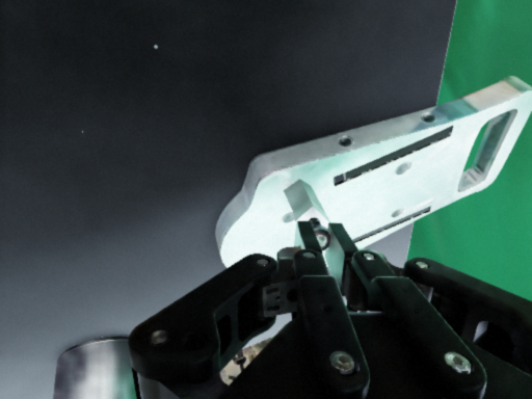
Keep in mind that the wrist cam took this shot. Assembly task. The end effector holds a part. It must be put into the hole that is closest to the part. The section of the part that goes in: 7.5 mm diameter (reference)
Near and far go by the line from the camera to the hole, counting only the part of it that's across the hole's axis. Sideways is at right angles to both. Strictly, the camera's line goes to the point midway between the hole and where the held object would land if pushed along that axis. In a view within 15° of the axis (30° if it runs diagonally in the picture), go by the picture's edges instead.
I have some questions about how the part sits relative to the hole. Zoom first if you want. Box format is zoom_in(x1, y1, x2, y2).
zoom_in(240, 170, 350, 280)
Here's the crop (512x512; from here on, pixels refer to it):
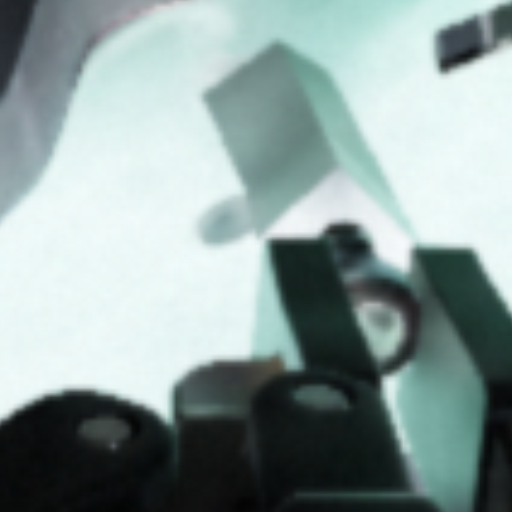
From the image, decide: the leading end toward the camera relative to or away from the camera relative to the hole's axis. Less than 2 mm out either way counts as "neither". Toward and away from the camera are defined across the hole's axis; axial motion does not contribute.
Toward
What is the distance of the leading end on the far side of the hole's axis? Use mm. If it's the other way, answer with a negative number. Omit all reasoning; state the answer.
-4.7
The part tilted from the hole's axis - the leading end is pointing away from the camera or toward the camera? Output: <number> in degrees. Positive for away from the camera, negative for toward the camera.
1
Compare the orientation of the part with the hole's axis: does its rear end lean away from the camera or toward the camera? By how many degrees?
Toward, 1°
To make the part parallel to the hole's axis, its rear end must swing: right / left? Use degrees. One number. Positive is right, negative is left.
0
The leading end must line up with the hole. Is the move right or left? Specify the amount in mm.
Right, 0.3 mm
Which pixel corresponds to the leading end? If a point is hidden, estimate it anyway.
(345, 258)
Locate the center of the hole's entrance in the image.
(345, 250)
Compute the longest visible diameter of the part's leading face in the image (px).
61 px
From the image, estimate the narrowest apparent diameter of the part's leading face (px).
57 px
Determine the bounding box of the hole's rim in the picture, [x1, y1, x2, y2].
[314, 221, 375, 279]
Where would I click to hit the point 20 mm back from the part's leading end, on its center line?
(369, 318)
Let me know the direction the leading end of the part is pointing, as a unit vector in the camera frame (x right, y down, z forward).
[0.02, -0.25, 0.97]
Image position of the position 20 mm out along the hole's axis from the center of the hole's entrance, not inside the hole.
(367, 306)
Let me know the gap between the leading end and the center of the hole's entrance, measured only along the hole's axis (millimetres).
14.7 mm
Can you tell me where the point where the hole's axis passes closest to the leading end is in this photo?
(360, 290)
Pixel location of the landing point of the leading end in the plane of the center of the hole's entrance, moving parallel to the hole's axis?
(330, 220)
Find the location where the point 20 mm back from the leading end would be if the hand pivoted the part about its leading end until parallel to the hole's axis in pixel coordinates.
(370, 320)
